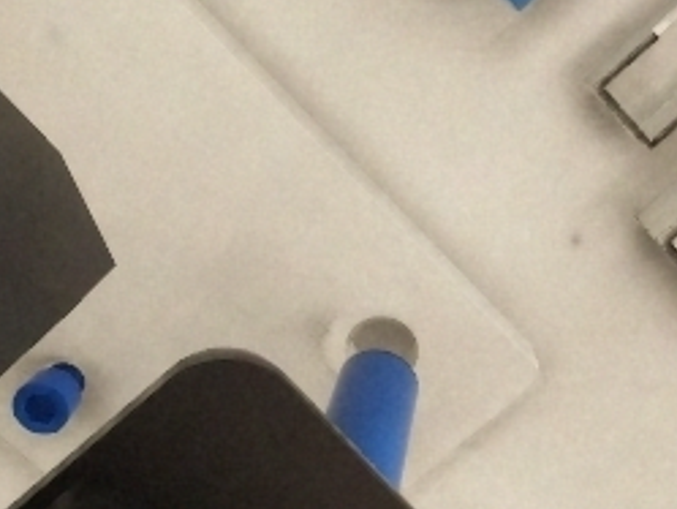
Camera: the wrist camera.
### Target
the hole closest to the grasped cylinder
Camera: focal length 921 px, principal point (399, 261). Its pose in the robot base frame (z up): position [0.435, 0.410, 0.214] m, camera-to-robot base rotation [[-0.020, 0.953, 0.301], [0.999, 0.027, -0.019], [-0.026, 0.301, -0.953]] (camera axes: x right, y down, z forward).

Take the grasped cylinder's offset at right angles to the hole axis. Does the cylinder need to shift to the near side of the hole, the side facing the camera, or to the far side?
far
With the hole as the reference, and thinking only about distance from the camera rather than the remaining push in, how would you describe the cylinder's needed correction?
Further from the camera
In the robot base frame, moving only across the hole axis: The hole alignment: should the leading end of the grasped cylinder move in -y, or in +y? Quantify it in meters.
-y, 0.001 m
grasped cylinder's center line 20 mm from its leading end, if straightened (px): (372, 433)
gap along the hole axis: 0.031 m
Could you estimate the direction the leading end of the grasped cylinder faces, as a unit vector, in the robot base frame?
[-0.11, 0.09, -0.99]
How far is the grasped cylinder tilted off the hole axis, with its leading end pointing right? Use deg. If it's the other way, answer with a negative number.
5
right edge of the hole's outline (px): (417, 355)
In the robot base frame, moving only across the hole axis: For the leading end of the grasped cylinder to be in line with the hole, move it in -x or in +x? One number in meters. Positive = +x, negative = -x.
0.006
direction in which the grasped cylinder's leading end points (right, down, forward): [0.12, -0.40, 0.91]
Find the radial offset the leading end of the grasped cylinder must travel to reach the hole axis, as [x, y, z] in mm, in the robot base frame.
[6.2, -0.8, 0.0]
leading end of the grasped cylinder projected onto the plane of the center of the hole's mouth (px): (384, 326)
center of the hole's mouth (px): (380, 351)
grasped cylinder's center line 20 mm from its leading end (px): (362, 444)
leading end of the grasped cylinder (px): (378, 384)
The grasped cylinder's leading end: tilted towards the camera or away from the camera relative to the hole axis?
towards
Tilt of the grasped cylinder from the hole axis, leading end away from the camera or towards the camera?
towards
